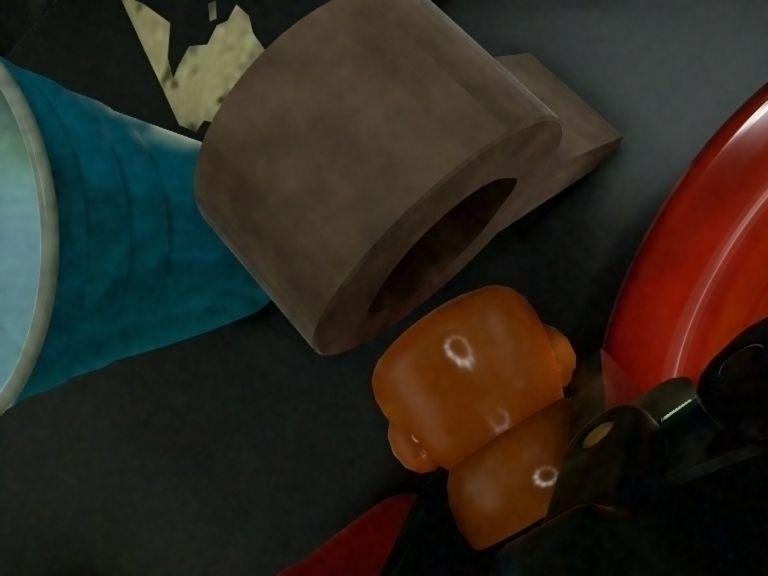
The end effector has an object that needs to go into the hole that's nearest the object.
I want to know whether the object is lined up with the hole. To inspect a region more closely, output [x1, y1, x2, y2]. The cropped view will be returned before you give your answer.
[180, 106, 650, 576]
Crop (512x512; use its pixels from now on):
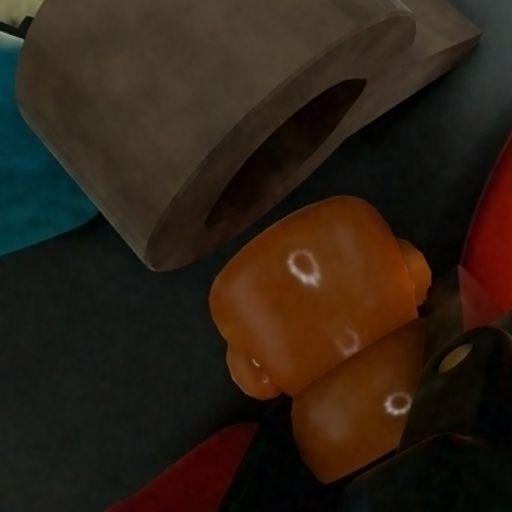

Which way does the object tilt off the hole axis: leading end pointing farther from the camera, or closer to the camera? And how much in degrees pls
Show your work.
If it were straight, the object would be seen about 82° from end-on
It's seen about 74° from end-on
Its rear end leans 82 - 74 = 8° closer to the camera, so its leading end points farther from the camera
Answer: 8° farther

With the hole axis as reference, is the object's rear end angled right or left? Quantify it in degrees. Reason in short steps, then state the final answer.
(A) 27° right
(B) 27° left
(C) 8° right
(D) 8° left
Leading end at (276, 241)
30 mm back along its center line: (370, 382)
If it were straight, that would be at (389, 366)
The difference has a component of 23.3 px left
At about 5.73 px/mm, that's 23.3 / 5.73 = 4.1 mm
Its rear end leans asin(4.1 / 30) = 8° that way, so its leading end points right
Answer: D

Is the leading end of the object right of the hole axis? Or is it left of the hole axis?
Left

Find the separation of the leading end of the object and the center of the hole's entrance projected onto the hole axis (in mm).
11.2

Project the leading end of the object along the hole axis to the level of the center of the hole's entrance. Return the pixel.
(237, 198)
